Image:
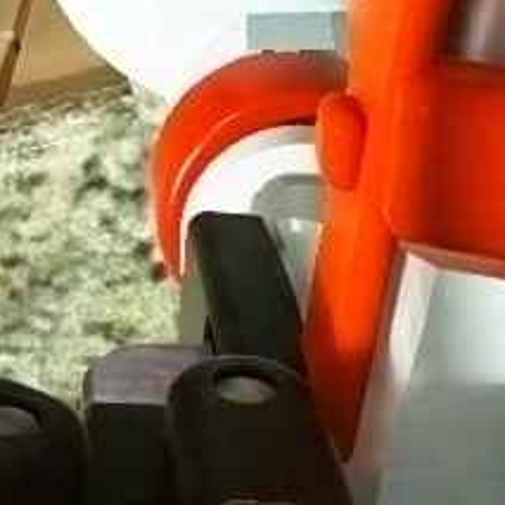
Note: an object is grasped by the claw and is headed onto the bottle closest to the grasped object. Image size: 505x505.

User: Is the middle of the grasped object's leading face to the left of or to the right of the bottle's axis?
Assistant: Left

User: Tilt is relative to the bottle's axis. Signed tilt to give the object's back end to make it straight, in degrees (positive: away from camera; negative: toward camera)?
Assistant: +6°

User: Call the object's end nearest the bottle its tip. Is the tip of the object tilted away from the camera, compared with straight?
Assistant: Yes

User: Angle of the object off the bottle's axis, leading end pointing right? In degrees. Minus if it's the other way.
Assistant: -6

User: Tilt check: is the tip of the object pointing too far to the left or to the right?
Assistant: left

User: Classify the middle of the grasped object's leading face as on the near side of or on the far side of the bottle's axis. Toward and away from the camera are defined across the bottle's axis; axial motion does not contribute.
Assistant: Far side

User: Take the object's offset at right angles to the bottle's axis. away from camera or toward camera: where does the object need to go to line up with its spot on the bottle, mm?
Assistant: toward camera, 3.3 mm
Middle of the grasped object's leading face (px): (281, 174)
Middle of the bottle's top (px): (288, 141)
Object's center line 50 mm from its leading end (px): (345, 374)
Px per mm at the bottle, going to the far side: 6.9
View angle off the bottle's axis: 29°
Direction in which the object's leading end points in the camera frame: [0.02, -0.33, 0.94]
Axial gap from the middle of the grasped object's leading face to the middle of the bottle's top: 2.6 mm
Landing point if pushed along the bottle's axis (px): (280, 164)
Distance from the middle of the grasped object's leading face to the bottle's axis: 3.4 mm
